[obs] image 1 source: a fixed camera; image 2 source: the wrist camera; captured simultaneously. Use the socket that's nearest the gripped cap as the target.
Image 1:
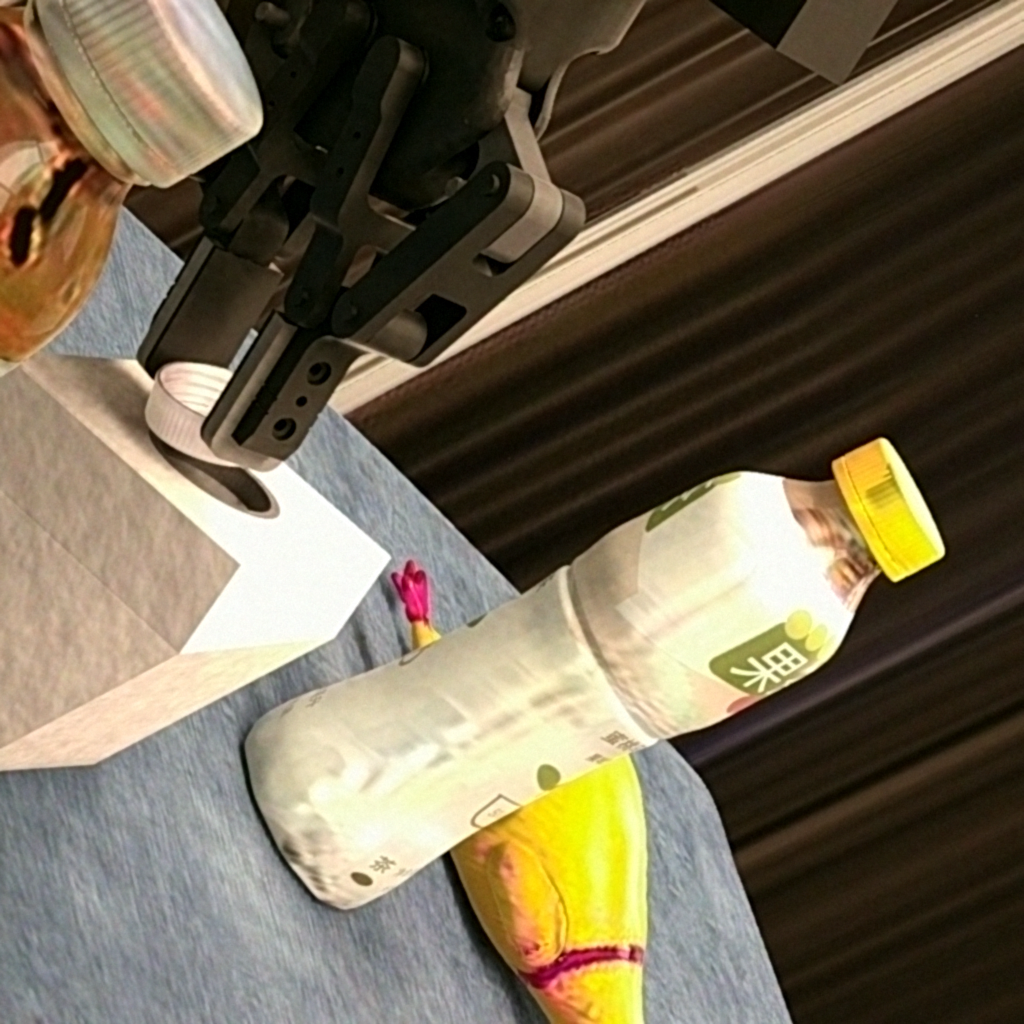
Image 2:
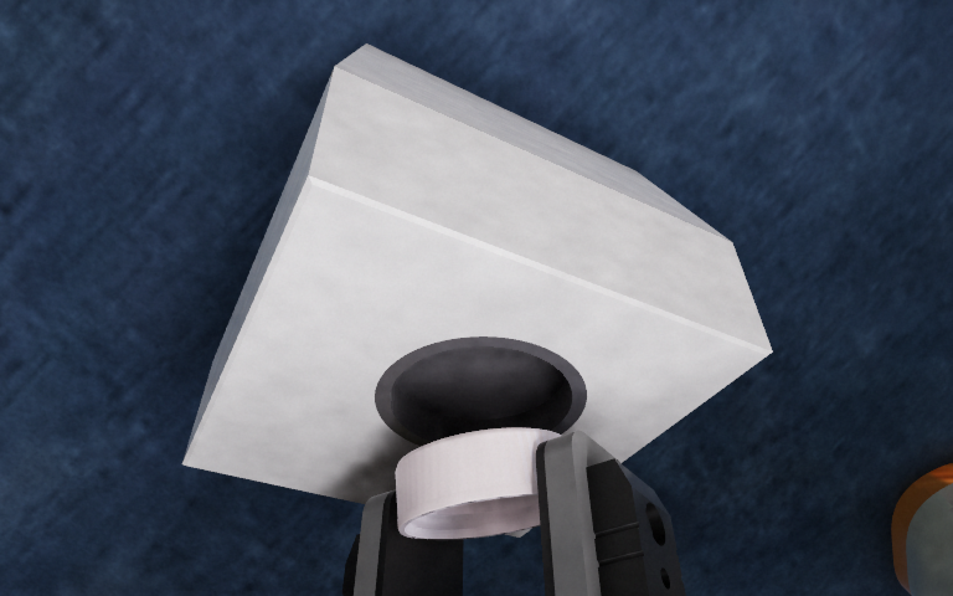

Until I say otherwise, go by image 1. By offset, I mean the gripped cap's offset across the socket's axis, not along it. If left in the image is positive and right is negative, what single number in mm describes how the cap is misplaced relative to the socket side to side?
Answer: +6.9 mm
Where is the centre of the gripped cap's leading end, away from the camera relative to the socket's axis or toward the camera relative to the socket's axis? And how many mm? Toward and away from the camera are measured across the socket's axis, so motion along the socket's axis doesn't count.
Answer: toward, 0.7 mm
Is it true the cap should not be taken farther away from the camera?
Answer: No
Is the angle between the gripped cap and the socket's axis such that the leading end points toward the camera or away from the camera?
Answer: away
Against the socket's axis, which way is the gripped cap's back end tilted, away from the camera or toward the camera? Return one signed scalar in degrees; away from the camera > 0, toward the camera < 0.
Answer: -8
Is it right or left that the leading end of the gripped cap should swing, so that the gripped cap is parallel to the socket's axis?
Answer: left
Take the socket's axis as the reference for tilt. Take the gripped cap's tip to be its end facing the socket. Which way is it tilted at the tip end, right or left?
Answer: right
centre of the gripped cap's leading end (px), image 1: (205, 434)
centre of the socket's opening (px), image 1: (215, 471)
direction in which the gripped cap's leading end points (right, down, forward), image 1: [-0.36, 0.85, 0.39]
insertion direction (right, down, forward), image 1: [-0.57, 0.79, 0.24]
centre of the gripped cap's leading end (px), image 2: (482, 455)
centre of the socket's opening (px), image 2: (480, 403)
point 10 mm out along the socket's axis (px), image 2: (481, 452)
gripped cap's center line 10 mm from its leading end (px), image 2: (490, 510)
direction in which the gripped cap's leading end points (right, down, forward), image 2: [-0.14, -0.87, 0.48]
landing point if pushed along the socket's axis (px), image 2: (481, 423)
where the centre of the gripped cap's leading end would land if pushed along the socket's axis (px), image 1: (191, 456)
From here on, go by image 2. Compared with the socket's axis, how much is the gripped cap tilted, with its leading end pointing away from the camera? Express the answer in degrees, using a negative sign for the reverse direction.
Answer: -13
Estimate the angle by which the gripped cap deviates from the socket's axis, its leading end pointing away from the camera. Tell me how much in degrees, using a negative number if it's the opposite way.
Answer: -13
